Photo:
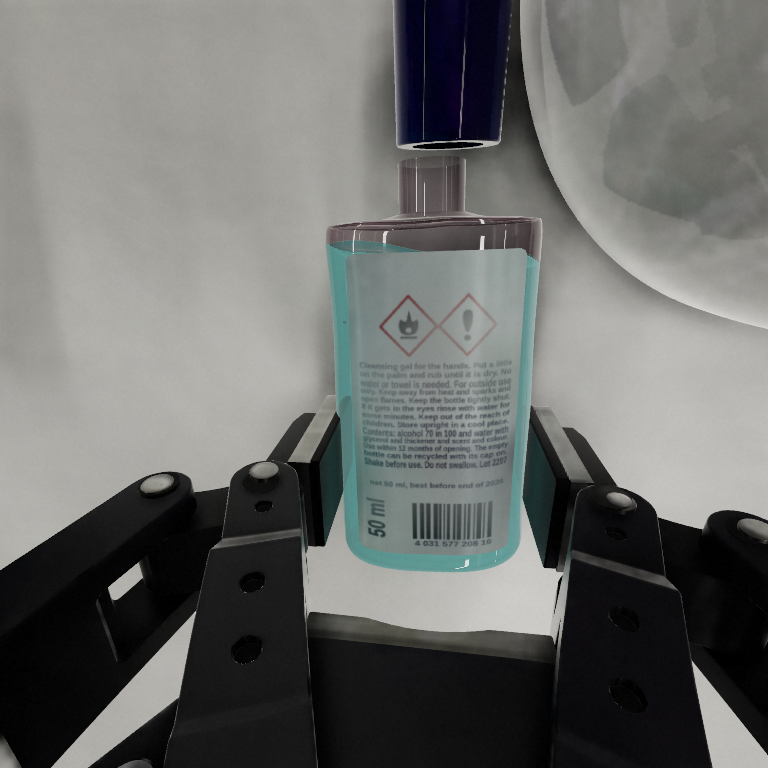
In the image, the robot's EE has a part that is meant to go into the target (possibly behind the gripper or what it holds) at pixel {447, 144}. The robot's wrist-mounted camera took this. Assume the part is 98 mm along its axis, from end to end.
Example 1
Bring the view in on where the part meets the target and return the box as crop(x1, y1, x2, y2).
crop(250, 70, 560, 380)
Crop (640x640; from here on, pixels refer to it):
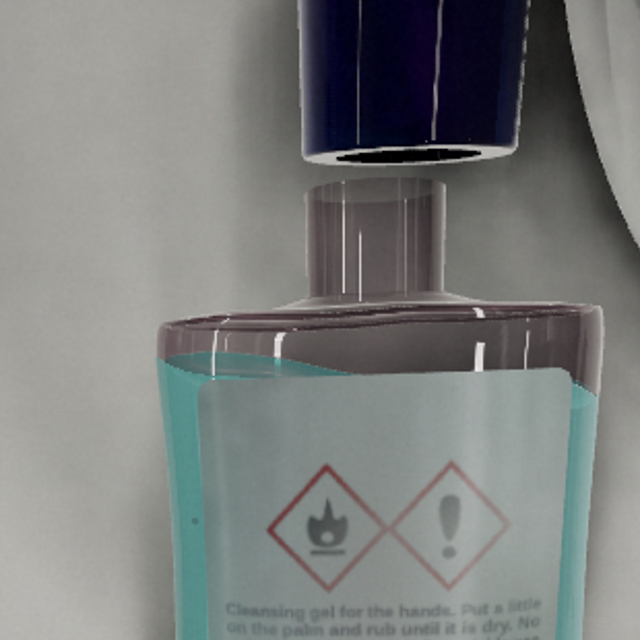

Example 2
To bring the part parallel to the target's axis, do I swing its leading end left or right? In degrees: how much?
0°

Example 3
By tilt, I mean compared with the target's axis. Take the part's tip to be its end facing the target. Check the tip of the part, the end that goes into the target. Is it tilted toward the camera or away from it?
Away from it
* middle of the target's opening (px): (408, 154)
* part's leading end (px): (374, 191)
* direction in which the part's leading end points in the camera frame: [-0.03, -0.95, -0.30]
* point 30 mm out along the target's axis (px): (403, 443)
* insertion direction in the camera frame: [-0.04, -0.92, -0.39]
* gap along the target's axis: 0.0032 m
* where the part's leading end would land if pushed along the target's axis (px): (374, 157)
